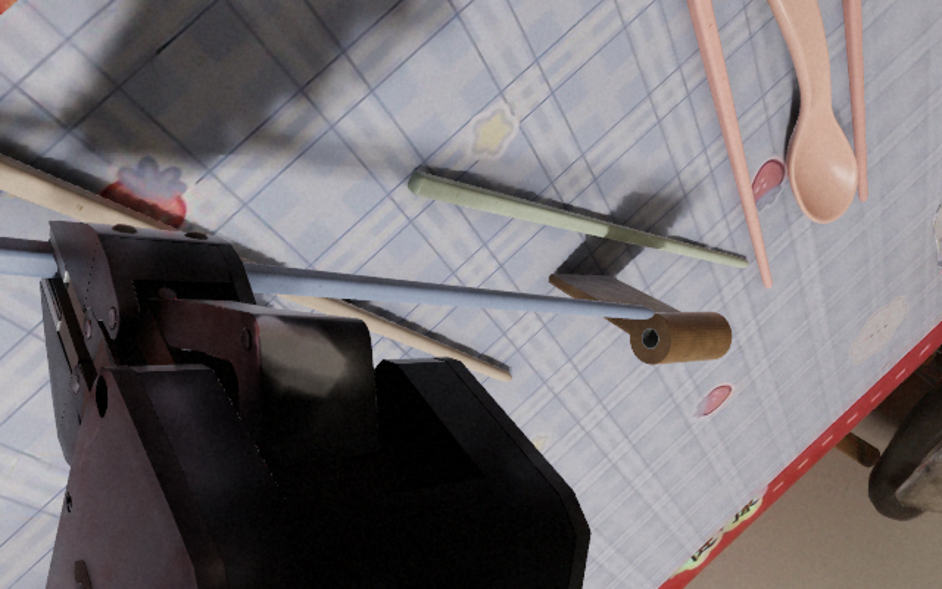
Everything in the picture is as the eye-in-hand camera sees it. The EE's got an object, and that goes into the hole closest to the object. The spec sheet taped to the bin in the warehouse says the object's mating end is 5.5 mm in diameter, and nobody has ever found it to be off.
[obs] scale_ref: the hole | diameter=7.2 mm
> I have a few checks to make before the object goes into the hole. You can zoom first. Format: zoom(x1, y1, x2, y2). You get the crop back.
zoom(550, 250, 700, 400)
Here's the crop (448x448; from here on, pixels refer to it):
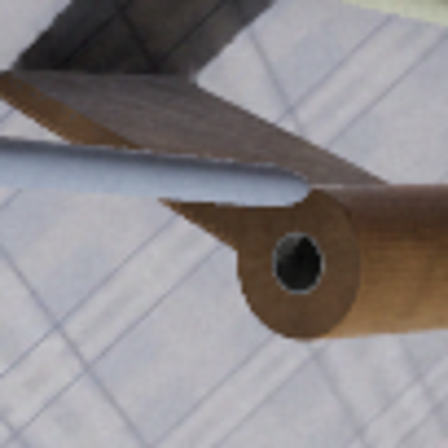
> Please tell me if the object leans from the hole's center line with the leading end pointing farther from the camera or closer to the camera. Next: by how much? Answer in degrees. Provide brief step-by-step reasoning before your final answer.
If it were straight, the object would be seen about 37° from end-on
It's seen about 41° from end-on
Its tail end leans 41 - 37 = 4° farther from the camera, so its leading end points closer to the camera
=> 4° closer
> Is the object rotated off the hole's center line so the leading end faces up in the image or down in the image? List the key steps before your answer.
Leading end at [307, 188]
30 mm back along its center line: [137, 173]
If it were straight, that would be at [149, 191]
The difference has a component of 18.3 px up in the image
At about 8.44 px/mm, that's 18.3 / 8.44 = 2.2 mm
Its tail end leans asin(2.2 / 30) = 4° that way, so its leading end points down in the image
=> Down
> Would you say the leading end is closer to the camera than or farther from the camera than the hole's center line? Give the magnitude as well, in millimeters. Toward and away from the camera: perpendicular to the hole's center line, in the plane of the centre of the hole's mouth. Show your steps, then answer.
Leading end at [307, 188], hole at [297, 263]
Gap along the axis ≈ 0.9 mm
Pushed straight in, it lands at [311, 188]
Its miss has a component of 17.4 px closer to the camera
Scale that way ≈ 6.43 px/mm
Offset = 17.4 / 6.43 = 2.7 mm
=> 2.7 mm closer
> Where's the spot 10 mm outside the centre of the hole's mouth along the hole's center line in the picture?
[247, 265]
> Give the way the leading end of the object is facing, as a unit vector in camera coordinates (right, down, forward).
[0.81, 0.07, 0.59]
